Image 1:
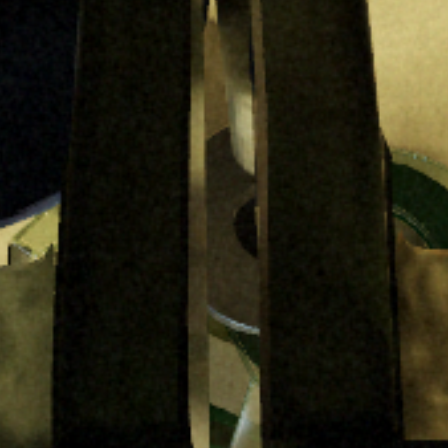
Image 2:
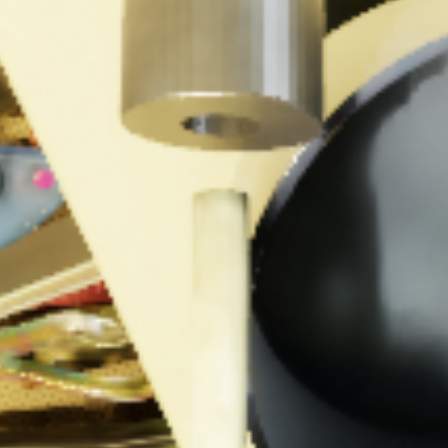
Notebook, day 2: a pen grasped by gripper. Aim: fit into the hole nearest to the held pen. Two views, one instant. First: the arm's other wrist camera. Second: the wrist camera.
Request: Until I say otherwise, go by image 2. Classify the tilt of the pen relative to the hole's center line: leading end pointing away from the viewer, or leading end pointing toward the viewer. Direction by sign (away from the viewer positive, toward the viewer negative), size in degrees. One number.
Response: -2
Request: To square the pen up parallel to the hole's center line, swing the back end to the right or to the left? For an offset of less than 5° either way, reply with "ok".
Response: ok
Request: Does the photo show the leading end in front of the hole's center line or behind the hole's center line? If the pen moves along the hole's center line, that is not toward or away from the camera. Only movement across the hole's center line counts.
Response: Behind
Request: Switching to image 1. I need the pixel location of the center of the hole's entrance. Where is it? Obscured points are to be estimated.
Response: (276, 220)
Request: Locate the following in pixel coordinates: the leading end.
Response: (265, 145)
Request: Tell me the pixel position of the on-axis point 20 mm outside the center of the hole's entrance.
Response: (283, 203)
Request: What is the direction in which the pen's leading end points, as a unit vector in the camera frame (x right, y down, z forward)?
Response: [0.02, 0.27, 0.96]
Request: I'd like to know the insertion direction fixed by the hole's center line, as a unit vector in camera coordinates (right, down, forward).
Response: [-0.01, 0.24, 0.97]
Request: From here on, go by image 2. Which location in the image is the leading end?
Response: (220, 193)
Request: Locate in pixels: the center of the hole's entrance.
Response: (221, 125)
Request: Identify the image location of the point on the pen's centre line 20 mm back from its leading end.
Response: (219, 335)
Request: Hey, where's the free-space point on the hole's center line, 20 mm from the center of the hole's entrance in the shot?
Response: (218, 271)
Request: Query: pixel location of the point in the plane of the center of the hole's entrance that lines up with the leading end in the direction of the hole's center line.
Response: (221, 142)
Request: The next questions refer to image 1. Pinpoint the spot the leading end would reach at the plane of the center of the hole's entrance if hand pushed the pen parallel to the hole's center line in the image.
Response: (263, 154)
